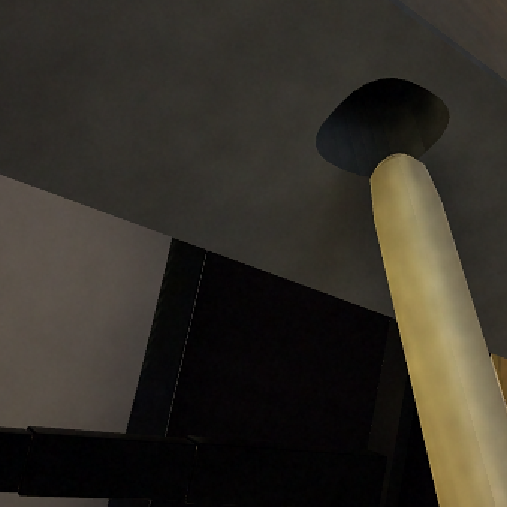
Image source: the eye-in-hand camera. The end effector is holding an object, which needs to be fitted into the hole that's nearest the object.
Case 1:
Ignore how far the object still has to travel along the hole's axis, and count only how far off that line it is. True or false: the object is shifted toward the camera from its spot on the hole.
True

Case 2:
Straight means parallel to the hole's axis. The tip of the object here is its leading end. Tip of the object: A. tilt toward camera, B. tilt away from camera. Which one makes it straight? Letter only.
B
